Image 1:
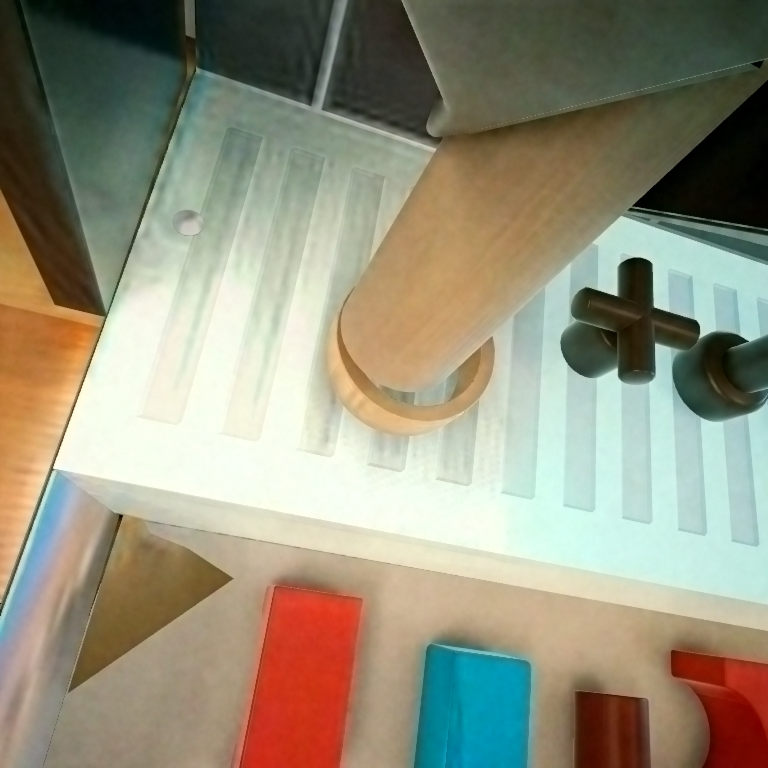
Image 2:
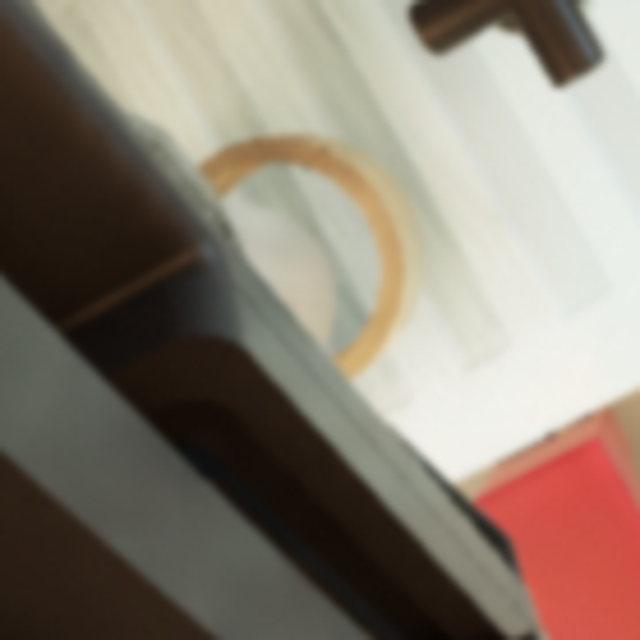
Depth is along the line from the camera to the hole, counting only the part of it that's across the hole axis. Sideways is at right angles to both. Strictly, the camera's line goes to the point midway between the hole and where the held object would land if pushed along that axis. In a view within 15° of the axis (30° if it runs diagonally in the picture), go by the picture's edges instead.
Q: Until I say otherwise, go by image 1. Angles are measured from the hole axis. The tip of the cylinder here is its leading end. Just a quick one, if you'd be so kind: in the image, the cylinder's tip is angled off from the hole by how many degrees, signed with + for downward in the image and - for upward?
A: +7.4°
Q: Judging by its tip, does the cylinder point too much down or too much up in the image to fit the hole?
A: down
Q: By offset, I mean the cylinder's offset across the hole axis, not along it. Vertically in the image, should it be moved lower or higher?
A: Higher
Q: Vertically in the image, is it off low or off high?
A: Low
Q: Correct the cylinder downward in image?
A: No
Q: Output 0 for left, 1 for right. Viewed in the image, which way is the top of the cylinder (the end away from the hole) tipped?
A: 1
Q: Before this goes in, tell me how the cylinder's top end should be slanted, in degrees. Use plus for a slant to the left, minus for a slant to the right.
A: +5.8°
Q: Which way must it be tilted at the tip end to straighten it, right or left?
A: right
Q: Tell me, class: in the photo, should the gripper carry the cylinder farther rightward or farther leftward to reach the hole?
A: It should carry it farther rightward.
